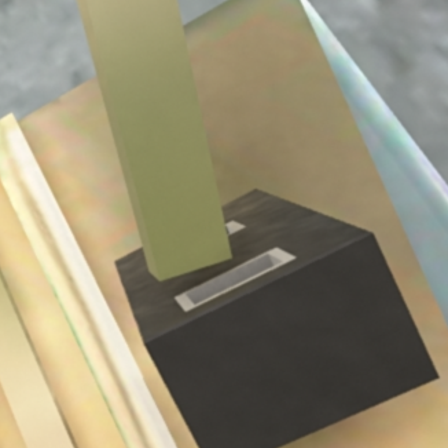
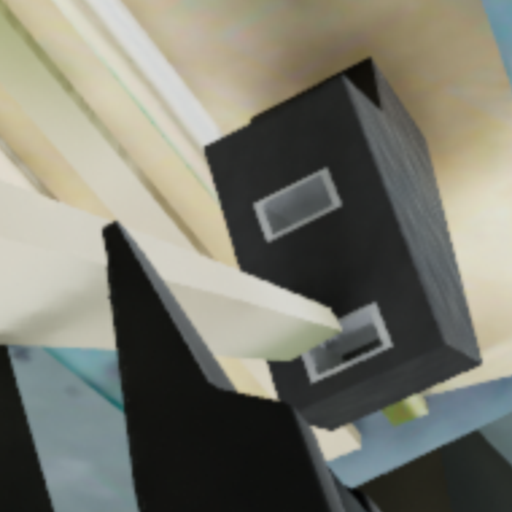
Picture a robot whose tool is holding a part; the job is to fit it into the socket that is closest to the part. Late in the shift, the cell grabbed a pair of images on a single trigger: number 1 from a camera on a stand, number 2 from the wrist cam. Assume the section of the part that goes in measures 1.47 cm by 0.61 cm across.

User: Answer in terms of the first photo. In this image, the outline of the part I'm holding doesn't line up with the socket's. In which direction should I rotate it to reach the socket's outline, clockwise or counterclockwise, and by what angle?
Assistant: Clockwise, 7°.
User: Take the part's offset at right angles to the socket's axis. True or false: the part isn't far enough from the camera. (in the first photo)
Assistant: False
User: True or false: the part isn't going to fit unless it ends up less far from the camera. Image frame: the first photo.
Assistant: True
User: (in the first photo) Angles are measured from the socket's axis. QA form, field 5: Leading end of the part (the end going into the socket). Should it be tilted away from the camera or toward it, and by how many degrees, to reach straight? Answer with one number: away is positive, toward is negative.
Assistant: -12°
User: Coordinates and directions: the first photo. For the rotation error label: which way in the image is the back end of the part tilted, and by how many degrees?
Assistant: Right, 12°
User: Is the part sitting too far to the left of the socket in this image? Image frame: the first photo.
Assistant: Yes
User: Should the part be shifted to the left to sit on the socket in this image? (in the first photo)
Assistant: No
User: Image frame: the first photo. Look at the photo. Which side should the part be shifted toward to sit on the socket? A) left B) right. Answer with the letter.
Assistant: B
